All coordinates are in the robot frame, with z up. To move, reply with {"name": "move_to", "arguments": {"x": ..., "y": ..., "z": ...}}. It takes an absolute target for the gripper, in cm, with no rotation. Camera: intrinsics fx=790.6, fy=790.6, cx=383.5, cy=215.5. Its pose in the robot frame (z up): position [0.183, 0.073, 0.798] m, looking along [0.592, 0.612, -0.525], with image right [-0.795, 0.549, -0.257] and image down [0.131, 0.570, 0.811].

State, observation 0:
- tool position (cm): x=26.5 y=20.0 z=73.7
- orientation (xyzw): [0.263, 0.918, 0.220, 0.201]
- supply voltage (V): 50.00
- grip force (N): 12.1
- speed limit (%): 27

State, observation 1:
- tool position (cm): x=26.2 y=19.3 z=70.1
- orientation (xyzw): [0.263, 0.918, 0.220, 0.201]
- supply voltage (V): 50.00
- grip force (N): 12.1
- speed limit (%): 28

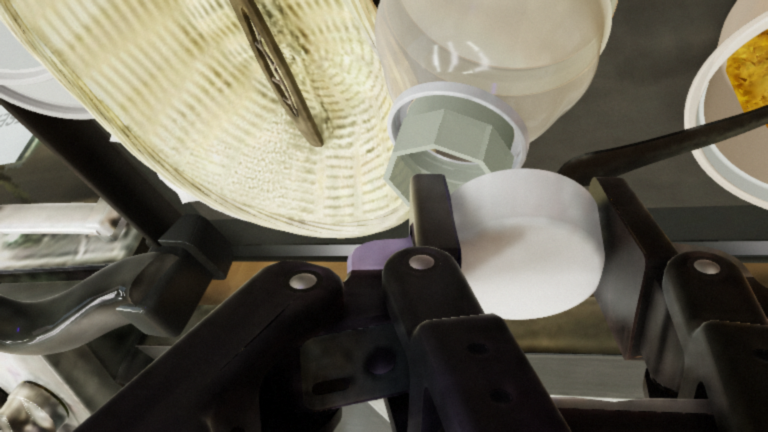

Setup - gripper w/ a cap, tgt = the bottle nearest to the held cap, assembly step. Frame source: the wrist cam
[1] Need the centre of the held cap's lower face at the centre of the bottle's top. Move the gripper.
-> {"name": "move_to", "arguments": {"x": 28.0, "y": 18.7, "z": 69.2}}
